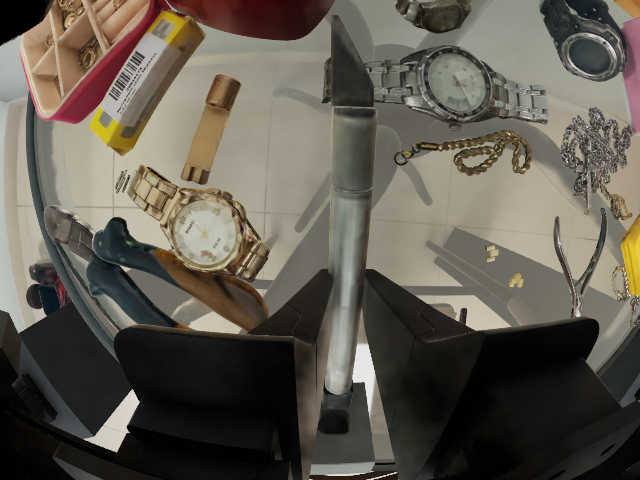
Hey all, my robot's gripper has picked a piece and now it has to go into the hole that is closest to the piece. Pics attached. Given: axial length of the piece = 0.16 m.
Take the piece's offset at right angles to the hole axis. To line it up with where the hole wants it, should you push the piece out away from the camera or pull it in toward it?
Pull in
